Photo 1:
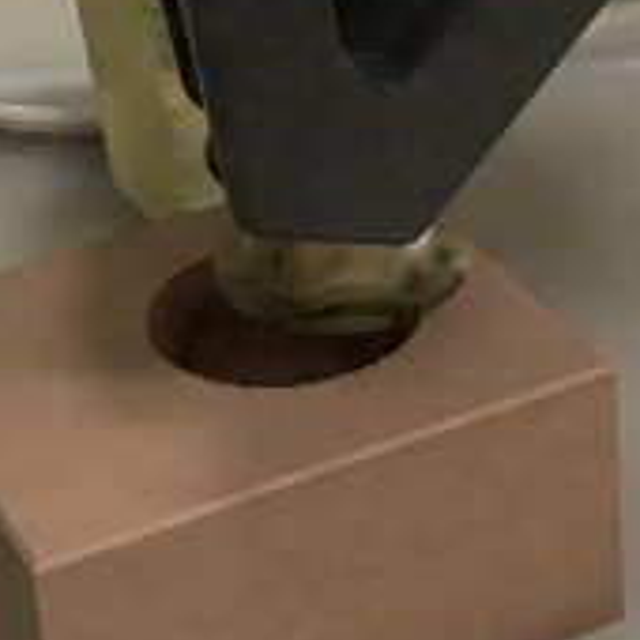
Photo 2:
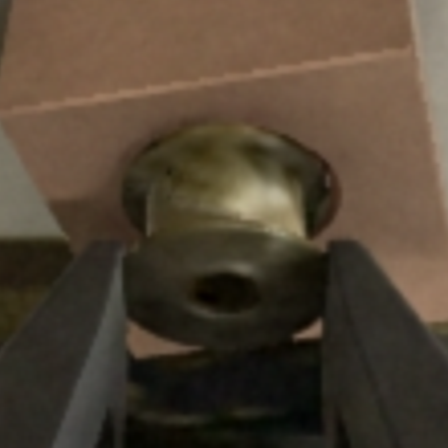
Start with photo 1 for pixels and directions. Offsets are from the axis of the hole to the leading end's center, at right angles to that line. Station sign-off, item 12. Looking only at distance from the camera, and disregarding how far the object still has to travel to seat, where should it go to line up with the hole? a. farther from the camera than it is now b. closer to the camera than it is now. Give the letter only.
b
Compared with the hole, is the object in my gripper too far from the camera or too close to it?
It's too far from the camera.
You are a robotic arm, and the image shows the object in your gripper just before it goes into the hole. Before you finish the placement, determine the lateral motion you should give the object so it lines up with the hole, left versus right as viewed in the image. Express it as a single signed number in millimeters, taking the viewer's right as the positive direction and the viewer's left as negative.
-5 mm
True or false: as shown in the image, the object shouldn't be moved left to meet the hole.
False
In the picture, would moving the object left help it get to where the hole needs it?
Yes
